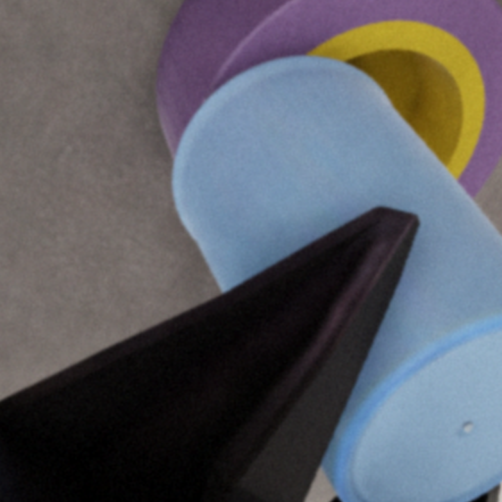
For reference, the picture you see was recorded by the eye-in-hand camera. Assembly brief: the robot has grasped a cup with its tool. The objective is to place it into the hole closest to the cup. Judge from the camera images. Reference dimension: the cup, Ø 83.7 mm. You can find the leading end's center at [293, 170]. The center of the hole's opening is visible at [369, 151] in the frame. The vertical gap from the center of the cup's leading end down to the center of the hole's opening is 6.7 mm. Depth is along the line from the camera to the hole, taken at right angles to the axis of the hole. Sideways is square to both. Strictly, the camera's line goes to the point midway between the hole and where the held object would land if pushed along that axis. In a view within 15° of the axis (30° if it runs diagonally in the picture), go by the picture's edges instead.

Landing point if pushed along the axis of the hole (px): [286, 160]
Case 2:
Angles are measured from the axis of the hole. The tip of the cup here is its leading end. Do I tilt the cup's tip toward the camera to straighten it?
Yes.
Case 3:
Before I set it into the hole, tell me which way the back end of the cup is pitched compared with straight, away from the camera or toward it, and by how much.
Toward the camera by 7°
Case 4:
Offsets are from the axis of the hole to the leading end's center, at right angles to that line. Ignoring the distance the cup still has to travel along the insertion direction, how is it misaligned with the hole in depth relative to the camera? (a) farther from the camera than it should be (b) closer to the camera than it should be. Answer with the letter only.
b
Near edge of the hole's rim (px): [319, 76]
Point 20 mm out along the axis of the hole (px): [394, 181]
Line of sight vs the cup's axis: 34 degrees
